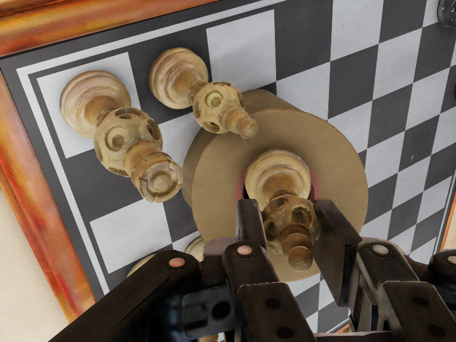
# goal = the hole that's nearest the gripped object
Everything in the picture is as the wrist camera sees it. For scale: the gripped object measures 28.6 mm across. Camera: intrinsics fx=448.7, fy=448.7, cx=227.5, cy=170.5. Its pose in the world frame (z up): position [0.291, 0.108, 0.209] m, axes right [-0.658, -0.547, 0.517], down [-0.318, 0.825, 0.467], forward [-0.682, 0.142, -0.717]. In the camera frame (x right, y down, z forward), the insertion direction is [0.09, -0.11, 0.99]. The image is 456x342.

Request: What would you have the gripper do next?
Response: Tilt the gripped object's back end 5° left and 14° up in the image, pivoting on its leading end. Shift the gripped object 8.9 mm down in the image. Then push it straight in.

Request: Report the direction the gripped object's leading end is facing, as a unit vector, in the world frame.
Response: [-0.52, -0.15, -0.84]

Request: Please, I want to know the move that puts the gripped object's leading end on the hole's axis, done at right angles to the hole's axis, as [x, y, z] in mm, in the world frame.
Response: [-3.8, 7.2, 3.7]

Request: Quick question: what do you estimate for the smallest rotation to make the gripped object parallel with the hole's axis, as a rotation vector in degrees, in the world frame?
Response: [6, 12, -6]

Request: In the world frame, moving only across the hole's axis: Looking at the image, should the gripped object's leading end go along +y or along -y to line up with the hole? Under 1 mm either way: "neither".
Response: +y

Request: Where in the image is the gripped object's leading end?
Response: [277, 179]

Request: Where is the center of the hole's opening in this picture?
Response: [277, 197]

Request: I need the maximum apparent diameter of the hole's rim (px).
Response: 74 px

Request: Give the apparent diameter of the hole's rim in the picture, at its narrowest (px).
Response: 72 px

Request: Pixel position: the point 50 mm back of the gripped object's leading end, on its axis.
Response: [294, 233]

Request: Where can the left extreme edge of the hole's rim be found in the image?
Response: [240, 196]

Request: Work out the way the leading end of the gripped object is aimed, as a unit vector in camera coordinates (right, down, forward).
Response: [-0.01, -0.35, 0.94]

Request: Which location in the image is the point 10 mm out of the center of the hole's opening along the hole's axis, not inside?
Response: [278, 201]

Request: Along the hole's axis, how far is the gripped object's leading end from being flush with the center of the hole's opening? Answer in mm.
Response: Unclear from nearly end-on: about 0 to 8 mm. A side view would settle it.

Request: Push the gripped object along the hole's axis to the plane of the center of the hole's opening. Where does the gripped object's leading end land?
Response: [277, 177]
